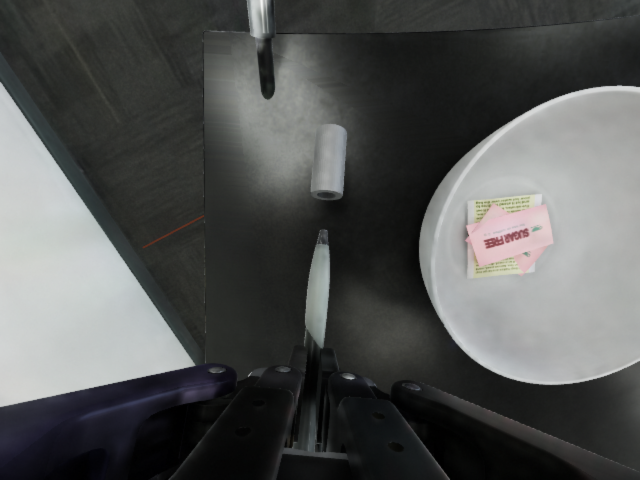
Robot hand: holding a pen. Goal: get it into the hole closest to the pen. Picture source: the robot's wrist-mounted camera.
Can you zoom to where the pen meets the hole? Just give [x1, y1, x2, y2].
[260, 160, 410, 310]
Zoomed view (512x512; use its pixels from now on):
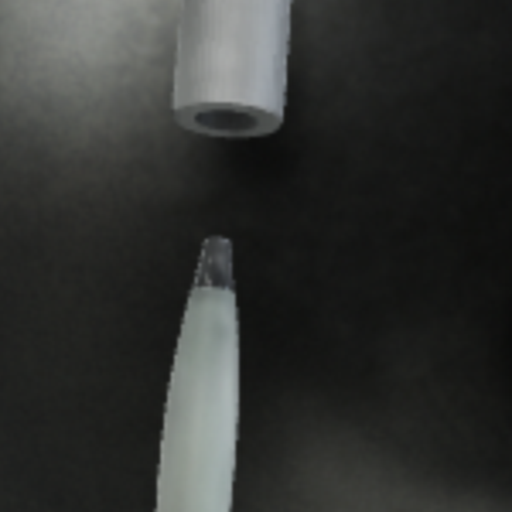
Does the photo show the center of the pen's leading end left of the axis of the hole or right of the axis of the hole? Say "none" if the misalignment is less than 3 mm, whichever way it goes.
none
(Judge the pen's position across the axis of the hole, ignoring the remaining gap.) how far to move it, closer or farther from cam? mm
farther, 6 mm
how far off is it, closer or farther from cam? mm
closer, 6 mm
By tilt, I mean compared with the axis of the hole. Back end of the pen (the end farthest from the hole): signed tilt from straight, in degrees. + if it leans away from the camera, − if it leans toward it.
-6°
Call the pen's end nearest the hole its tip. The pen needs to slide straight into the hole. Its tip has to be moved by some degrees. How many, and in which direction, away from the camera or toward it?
6 degrees, toward the camera.
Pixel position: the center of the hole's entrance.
(226, 120)
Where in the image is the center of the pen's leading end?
(217, 240)
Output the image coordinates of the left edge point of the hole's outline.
(194, 118)
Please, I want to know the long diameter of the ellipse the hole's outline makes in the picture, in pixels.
66 px
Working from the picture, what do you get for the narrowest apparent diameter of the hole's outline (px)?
21 px
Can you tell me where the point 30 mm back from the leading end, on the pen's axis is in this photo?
(199, 435)
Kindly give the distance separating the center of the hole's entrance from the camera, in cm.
14.0 cm
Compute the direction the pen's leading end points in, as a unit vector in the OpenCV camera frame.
[0.09, -0.97, 0.24]
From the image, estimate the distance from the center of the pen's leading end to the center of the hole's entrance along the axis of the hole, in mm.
21 mm
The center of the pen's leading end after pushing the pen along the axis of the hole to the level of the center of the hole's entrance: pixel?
(227, 109)
